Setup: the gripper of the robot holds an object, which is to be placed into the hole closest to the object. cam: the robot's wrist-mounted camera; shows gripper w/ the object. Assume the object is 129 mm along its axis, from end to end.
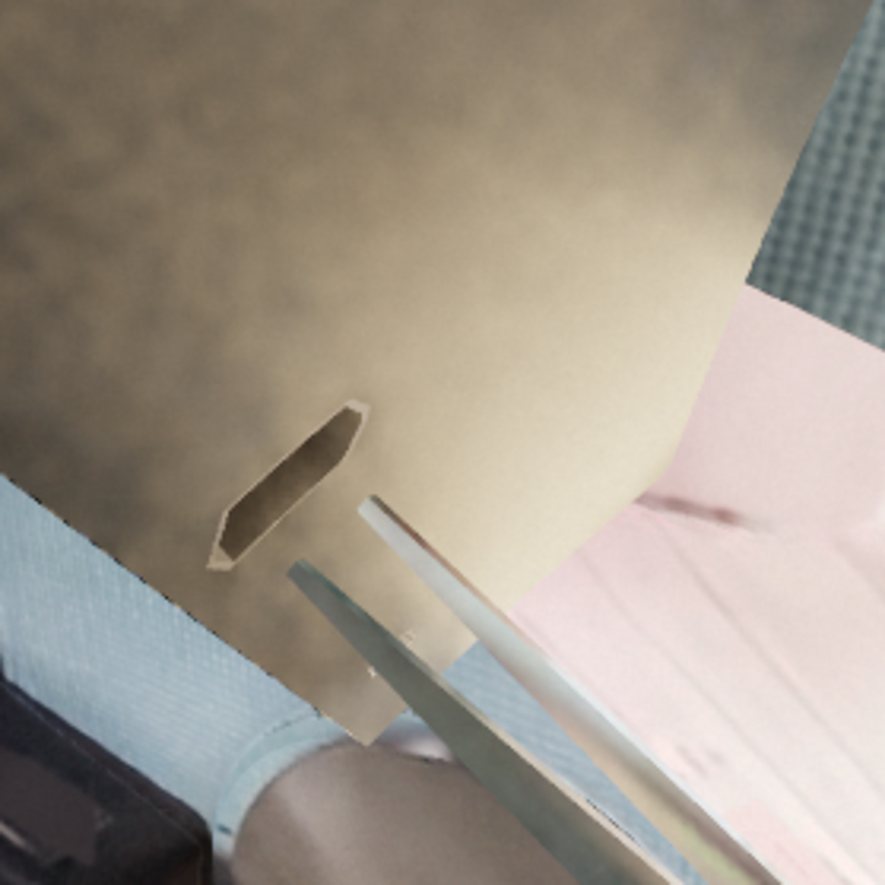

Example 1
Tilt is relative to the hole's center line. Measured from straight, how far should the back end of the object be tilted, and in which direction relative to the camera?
3°, toward the camera
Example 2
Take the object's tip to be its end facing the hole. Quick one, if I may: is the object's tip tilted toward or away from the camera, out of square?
Toward
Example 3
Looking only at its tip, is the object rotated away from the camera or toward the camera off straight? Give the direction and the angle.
Toward the camera, 3°
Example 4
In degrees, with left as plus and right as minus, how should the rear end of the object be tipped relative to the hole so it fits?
+2°
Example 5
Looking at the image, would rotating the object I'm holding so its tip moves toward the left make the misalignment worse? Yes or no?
Yes
